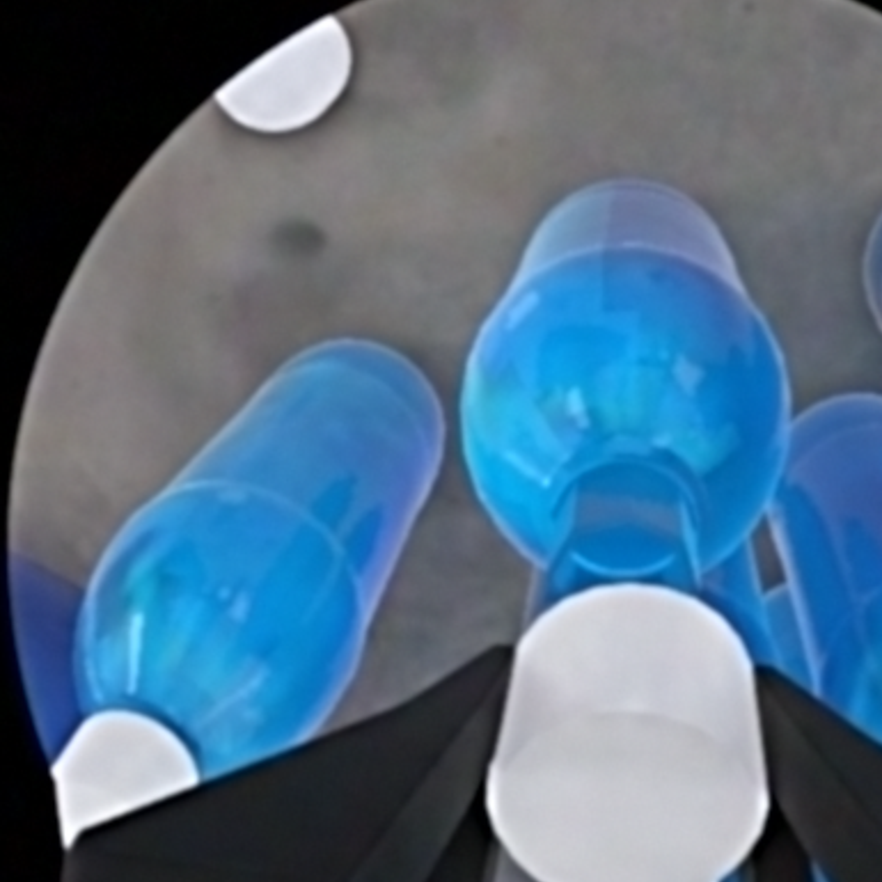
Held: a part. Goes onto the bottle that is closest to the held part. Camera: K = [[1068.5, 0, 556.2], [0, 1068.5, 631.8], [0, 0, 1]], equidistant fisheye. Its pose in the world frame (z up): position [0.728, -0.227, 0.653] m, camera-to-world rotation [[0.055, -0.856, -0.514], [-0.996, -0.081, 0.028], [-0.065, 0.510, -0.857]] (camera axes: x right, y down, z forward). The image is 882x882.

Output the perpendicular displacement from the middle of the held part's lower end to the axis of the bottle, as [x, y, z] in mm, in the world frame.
[-6.5, 1.1, 0.0]
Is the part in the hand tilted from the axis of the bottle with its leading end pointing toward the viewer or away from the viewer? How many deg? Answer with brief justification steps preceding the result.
If it were straight, the part would be seen about 34° from end-on
It's seen about 35° from end-on
Its tail end leans 35 - 34 = 1° away from the viewer, so its leading end points toward the viewer
=> Toward, 1°
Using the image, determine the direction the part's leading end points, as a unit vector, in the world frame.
[0.01, -0.01, -1.00]
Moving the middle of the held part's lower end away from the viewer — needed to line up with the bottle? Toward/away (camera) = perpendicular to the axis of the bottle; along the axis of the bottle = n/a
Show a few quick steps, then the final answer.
Leading end at (631, 691), bottle at (622, 584)
Gap along the axis ≈ 40.6 mm
Pushed straight on, it lands at (632, 548)
Its miss has a component of 35.6 px toward the viewer
Scale that way ≈ 5.54 px/mm
Offset = 35.6 / 5.54 = 6.4 mm
=> Yes
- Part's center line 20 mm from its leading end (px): (627, 793)
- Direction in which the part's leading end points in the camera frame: [0.08, -0.52, 0.85]
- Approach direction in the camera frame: [0.07, -0.51, 0.86]
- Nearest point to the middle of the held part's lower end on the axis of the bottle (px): (618, 732)
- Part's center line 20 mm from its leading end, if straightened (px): (630, 791)
